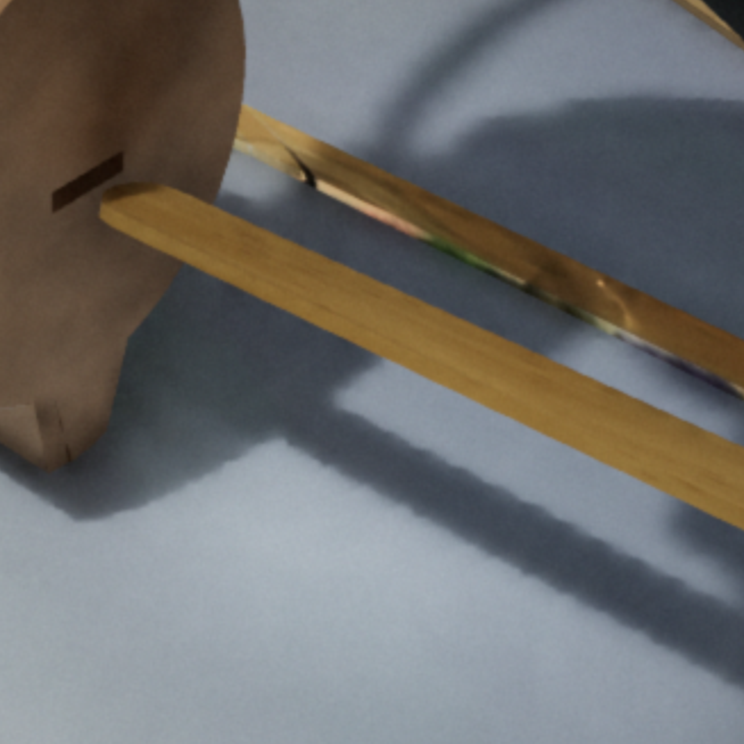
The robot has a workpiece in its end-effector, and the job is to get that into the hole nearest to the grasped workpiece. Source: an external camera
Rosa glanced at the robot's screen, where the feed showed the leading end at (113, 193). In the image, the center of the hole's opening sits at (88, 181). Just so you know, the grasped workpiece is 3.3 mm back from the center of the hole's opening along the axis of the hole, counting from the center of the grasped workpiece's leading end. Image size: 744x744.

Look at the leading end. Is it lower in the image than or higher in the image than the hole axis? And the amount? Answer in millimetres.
0 mm

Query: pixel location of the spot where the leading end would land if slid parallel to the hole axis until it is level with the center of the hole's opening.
(90, 181)

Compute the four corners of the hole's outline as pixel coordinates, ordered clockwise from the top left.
(51, 192), (123, 149), (123, 170), (51, 214)

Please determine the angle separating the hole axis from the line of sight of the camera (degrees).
57°

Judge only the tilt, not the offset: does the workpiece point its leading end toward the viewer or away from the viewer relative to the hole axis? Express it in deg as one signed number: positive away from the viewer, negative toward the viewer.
0

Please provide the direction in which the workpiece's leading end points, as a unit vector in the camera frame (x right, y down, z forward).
[-0.77, -0.46, 0.45]

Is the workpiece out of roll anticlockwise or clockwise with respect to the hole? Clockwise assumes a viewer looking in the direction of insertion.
Clockwise

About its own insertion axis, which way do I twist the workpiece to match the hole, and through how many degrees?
Counterclockwise, through 13 degrees.

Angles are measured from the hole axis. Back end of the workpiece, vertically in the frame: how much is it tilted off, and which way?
2°, up

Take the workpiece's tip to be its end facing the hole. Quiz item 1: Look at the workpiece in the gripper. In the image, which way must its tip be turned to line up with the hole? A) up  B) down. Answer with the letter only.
A

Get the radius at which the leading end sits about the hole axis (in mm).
0 mm
